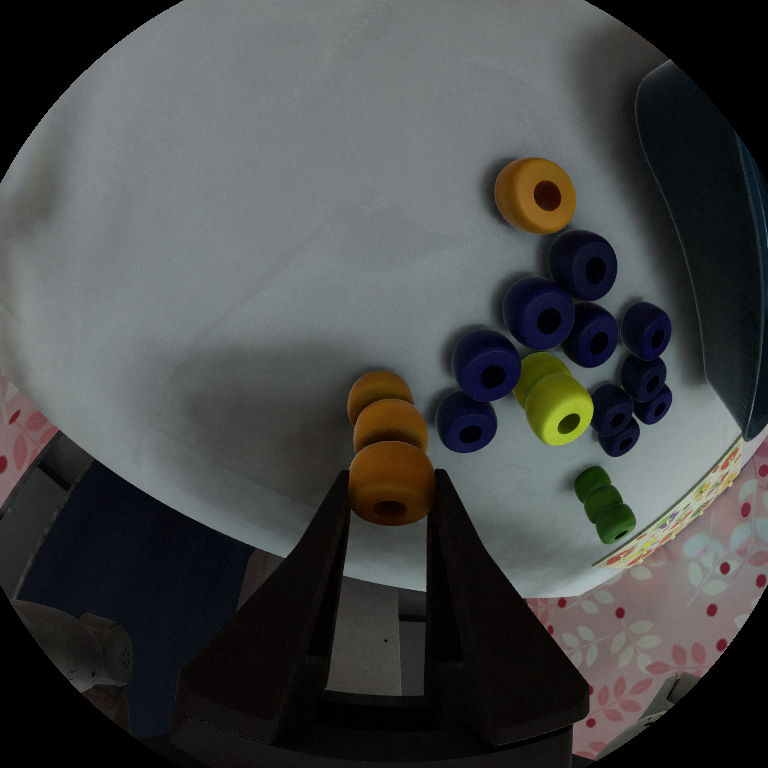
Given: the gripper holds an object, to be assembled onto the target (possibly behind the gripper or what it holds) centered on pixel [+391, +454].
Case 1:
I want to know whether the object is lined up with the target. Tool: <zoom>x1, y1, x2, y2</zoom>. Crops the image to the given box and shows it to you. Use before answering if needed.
<zoom>310, 380, 470, 540</zoom>
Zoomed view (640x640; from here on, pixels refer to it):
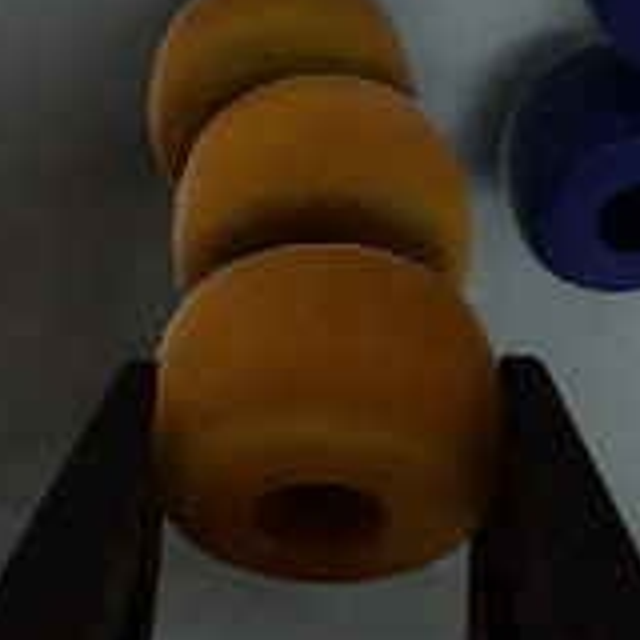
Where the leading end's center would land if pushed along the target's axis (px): (327, 281)
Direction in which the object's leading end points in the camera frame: [0.06, -0.59, 0.80]
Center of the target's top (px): (326, 298)
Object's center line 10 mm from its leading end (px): (324, 429)

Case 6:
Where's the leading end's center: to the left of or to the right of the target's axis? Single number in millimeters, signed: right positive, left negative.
0
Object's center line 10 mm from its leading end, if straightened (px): (333, 425)

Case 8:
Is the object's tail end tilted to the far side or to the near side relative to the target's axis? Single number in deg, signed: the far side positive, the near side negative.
3

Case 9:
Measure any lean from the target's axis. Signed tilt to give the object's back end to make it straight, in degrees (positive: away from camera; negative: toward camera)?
-3°
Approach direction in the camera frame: [-0.01, -0.54, 0.84]
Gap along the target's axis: 6 mm
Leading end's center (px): (329, 333)

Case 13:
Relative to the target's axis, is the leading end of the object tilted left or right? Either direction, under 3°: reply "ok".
Right

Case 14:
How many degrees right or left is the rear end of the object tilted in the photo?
4° left.

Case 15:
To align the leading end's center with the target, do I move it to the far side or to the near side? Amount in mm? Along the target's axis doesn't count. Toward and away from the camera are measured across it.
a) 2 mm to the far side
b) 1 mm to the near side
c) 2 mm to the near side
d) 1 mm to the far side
a

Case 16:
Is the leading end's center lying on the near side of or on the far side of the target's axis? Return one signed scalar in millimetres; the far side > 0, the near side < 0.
-2
